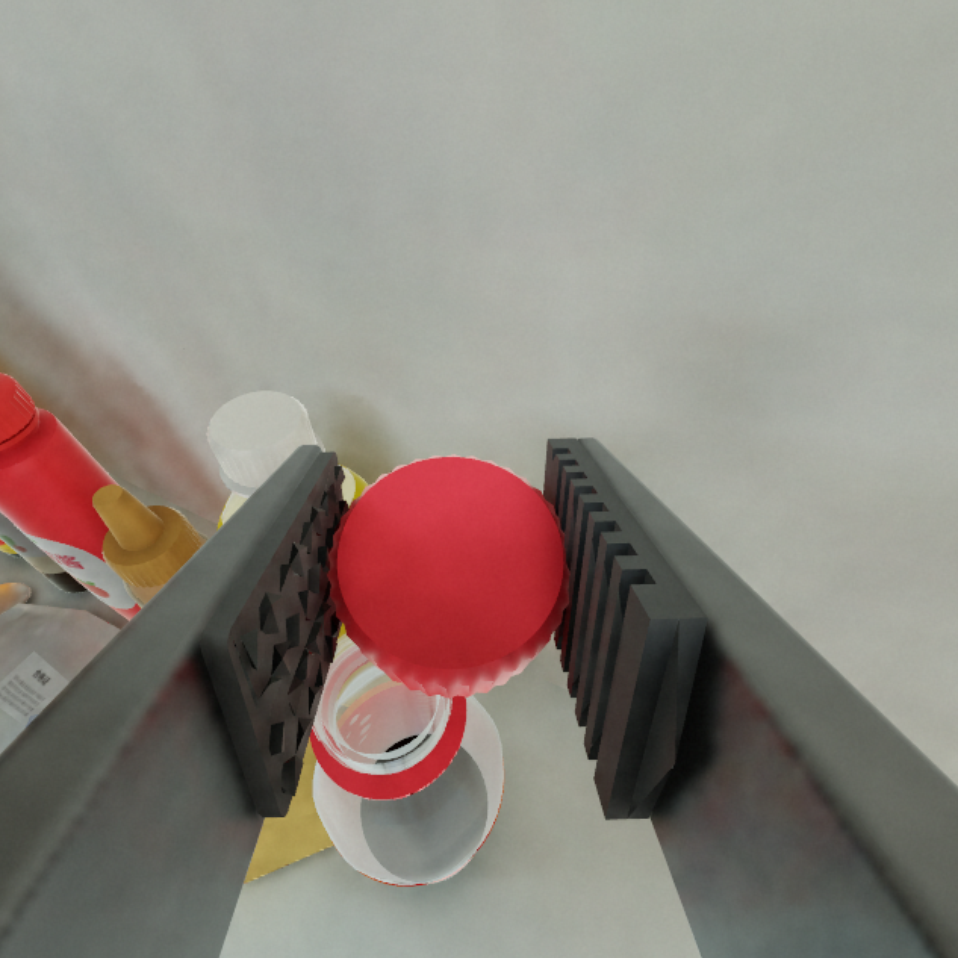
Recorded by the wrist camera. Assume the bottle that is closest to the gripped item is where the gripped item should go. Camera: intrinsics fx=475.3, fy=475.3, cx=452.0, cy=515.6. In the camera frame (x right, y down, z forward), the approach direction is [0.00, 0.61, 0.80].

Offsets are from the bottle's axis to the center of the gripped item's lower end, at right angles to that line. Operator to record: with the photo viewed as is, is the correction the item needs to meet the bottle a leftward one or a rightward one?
Leftward

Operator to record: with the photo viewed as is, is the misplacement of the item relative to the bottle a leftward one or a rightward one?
Rightward

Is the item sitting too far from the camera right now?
Yes

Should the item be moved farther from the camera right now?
No

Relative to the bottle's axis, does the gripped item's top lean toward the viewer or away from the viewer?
toward

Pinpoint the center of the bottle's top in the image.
[379, 686]

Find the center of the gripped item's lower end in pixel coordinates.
[451, 591]

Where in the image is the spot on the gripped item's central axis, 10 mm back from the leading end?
[450, 569]

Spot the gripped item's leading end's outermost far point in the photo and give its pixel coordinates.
[431, 504]

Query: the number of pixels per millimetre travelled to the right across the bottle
5.7

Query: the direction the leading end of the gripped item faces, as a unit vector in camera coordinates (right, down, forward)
[0.01, 0.44, 0.90]

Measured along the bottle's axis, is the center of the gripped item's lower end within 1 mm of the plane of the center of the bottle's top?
no

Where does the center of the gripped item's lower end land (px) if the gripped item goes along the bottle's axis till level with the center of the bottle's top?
[452, 649]
